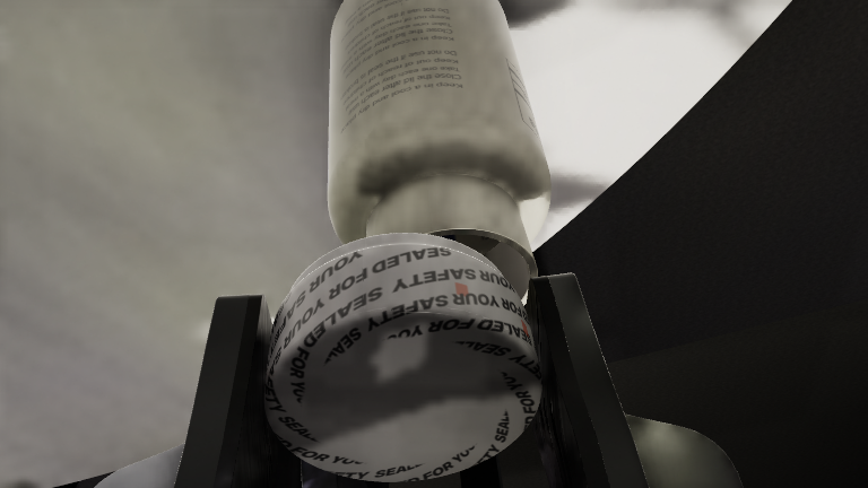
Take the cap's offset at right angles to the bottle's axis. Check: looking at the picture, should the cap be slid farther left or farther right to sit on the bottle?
Farther right
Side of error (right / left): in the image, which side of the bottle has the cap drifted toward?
Left
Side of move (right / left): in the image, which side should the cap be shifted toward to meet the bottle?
Right
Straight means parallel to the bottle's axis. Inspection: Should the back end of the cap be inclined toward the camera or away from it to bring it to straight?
The back end should be inclined 8.5° away from the camera.
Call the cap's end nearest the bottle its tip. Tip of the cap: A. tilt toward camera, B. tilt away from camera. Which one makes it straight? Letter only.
A
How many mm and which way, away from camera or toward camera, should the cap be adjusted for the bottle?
11 mm away from the camera.
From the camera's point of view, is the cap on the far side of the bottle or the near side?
The near side
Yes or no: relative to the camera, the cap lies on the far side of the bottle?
No
